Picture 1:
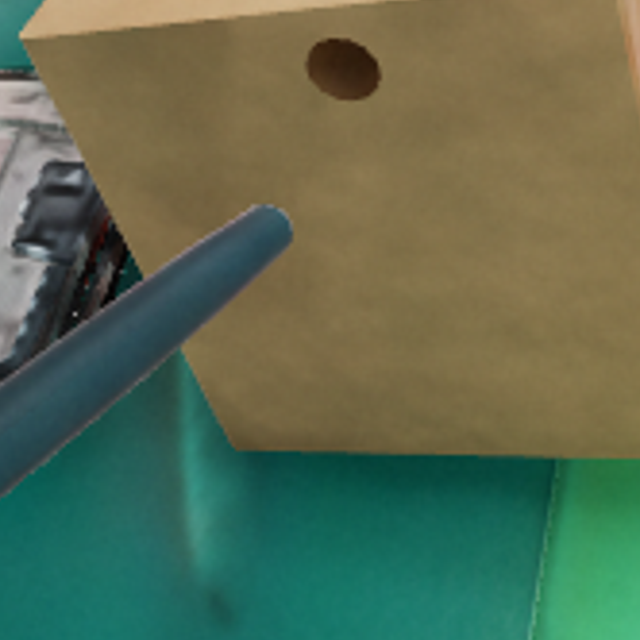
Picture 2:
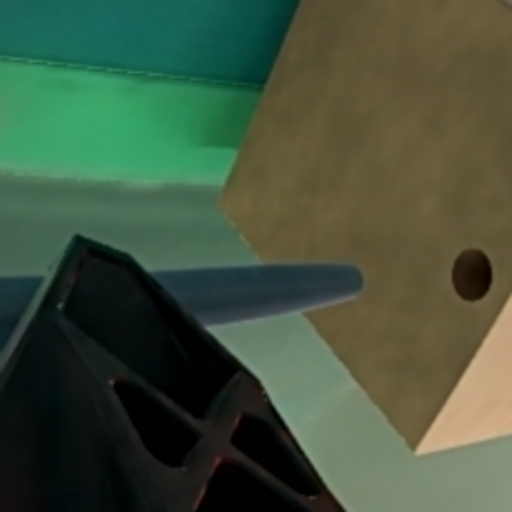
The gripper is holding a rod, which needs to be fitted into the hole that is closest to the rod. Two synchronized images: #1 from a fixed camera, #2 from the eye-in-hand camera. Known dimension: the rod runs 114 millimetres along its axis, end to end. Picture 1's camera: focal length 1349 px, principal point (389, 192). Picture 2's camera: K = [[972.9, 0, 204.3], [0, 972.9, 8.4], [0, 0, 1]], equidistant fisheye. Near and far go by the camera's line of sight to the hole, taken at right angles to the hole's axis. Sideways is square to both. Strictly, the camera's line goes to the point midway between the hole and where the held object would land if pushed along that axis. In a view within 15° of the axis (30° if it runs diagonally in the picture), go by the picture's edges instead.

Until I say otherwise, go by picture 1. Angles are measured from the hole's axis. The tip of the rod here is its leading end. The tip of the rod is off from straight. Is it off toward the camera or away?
away
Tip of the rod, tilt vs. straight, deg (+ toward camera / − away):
-8°
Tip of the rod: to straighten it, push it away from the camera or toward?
Toward
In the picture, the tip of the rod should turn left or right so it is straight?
left
